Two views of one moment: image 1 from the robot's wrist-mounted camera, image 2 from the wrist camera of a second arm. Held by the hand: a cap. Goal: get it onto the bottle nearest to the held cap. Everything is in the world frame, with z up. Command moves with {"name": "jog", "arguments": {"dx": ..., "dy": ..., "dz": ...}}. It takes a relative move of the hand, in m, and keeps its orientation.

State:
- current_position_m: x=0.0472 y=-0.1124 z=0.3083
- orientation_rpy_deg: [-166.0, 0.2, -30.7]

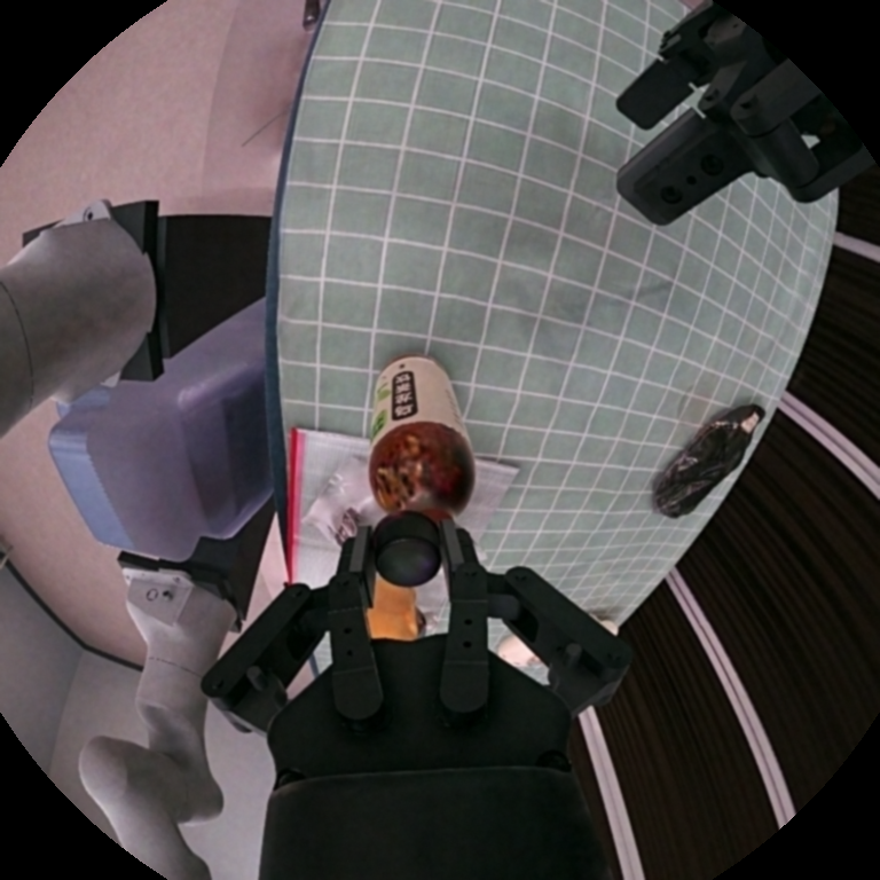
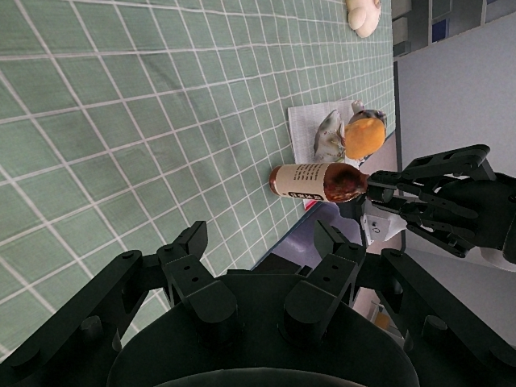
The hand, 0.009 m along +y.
{"name": "jog", "arguments": {"dx": 0.0000, "dy": 0.0090, "dz": 0.0000}}
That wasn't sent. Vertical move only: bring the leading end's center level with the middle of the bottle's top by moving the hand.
{"name": "jog", "arguments": {"dx": 0.0000, "dy": 0.0000, "dz": -0.0047}}
